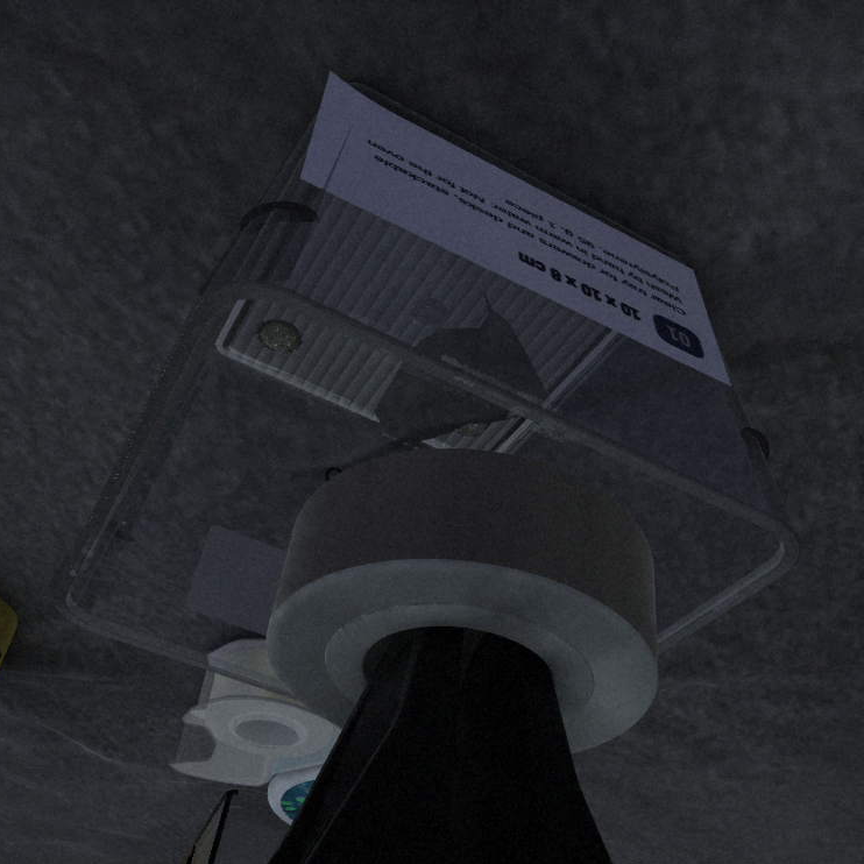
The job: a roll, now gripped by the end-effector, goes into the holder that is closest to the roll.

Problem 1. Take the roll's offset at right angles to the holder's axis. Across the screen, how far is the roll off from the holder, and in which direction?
12.1 mm to the right
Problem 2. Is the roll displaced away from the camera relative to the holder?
No
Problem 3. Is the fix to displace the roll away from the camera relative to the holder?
Yes
